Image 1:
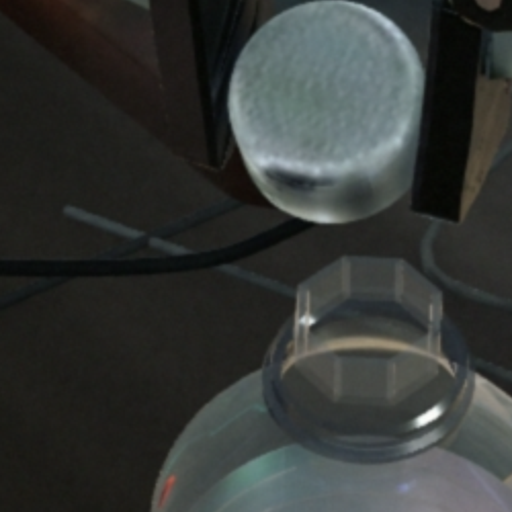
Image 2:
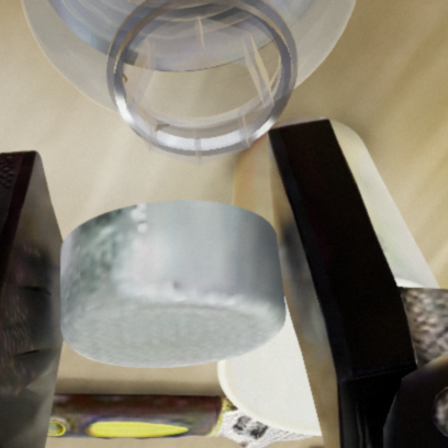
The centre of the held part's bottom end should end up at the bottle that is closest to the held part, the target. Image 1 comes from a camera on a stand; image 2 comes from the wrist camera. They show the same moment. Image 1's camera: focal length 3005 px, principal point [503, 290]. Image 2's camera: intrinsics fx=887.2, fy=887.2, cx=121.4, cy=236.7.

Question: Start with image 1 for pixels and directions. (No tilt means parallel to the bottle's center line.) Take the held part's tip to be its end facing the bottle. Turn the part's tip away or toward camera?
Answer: toward
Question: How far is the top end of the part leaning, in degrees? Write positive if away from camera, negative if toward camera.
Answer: -22°
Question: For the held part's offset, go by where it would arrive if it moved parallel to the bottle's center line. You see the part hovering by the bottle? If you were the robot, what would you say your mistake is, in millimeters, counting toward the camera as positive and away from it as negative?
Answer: -4 mm
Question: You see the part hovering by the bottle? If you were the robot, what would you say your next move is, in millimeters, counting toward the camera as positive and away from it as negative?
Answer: +4 mm
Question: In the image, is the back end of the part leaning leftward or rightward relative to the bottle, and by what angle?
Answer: Leftward, 8°
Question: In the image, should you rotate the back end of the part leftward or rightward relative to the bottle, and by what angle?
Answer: Rightward, 8°
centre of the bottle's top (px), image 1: [368, 310]
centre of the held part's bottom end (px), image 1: [336, 128]
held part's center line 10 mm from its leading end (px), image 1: [325, 98]
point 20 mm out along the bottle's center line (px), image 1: [369, 211]
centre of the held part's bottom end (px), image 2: [168, 249]
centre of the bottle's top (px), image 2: [200, 108]
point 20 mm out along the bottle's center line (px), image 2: [209, 196]
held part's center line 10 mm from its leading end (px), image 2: [175, 329]
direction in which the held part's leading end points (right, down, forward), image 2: [-0.06, -0.91, 0.41]
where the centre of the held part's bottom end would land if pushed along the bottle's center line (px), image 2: [161, 100]
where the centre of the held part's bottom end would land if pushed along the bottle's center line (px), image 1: [336, 288]
